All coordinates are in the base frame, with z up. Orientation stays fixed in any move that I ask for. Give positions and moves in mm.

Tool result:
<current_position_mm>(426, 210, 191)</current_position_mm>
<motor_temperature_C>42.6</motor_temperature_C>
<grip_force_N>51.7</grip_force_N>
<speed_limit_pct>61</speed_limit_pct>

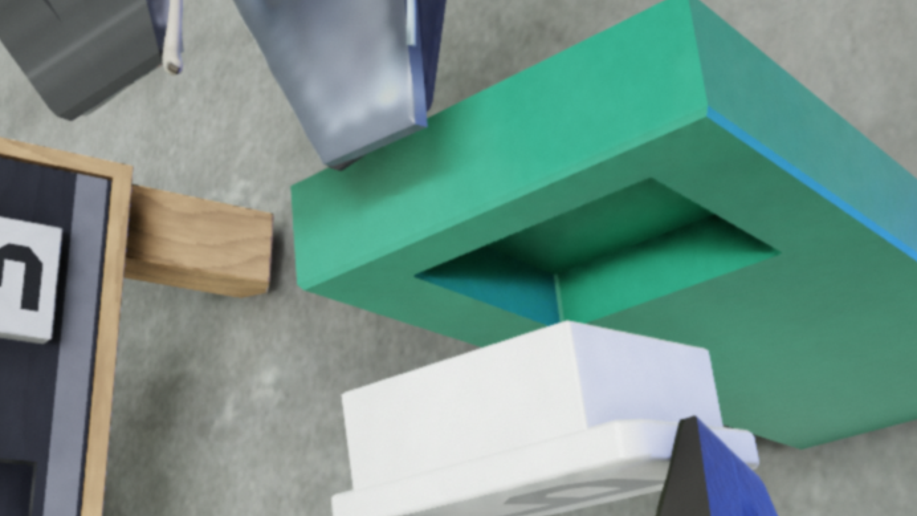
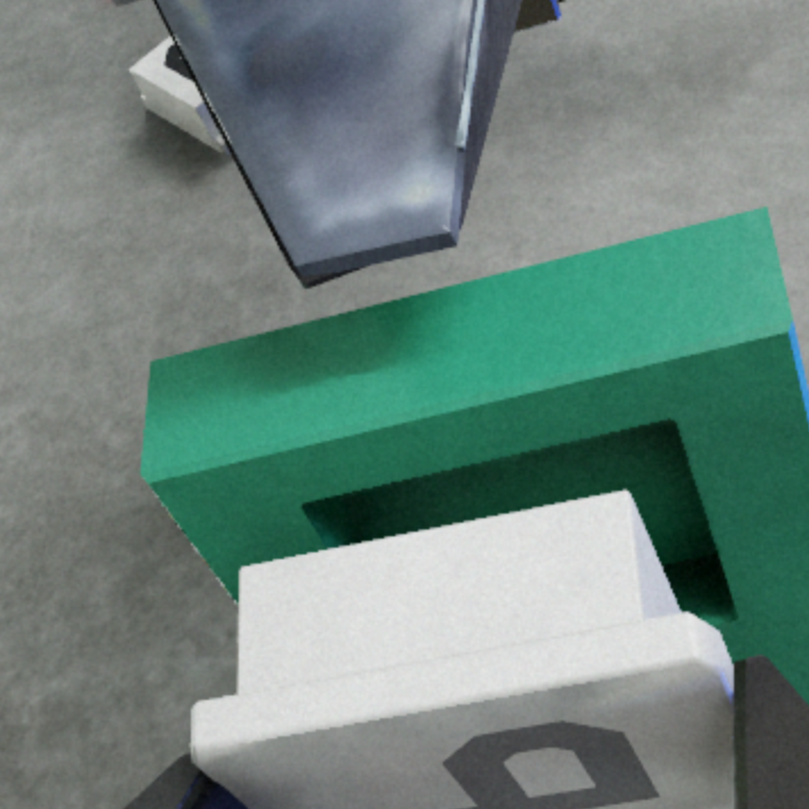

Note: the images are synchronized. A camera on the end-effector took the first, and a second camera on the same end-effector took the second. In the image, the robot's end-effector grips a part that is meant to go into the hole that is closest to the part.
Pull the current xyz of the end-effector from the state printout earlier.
(426, 210, 191)
